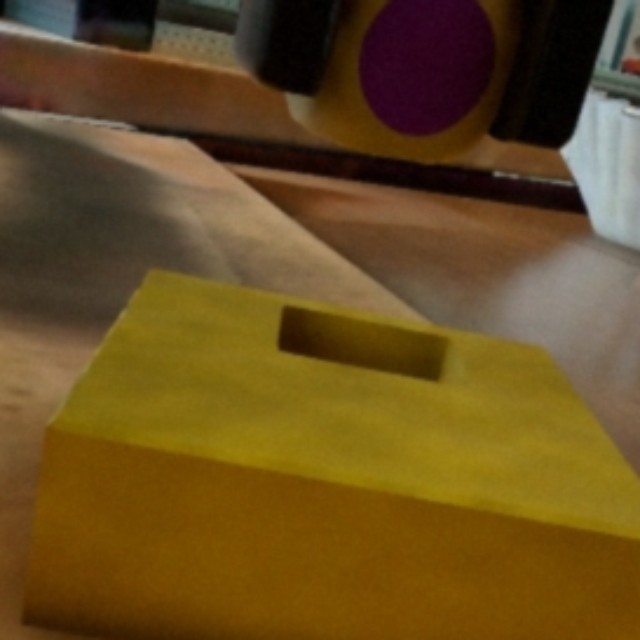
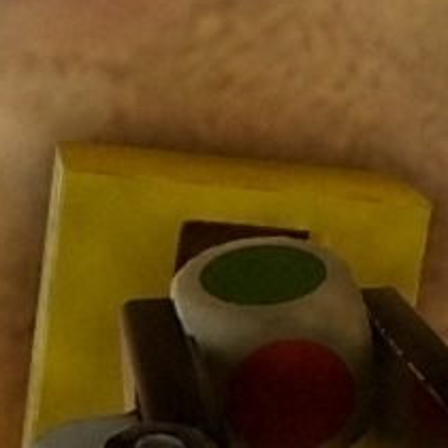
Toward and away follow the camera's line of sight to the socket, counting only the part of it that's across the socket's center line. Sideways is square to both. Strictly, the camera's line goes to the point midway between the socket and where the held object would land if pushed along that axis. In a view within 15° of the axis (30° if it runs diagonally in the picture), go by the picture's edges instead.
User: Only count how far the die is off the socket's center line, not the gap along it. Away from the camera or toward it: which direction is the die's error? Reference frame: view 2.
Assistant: Toward the camera.
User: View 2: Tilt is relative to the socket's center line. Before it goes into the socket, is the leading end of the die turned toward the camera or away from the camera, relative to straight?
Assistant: toward
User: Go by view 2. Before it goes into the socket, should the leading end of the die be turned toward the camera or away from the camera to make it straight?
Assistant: away
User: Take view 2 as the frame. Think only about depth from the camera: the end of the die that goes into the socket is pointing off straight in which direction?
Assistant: Toward the camera
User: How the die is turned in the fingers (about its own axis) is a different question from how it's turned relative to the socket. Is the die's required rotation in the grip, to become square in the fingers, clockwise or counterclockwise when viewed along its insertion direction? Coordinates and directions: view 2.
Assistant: Clockwise
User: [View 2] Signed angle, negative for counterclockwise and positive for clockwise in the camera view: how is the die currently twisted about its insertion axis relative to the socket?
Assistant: -15°
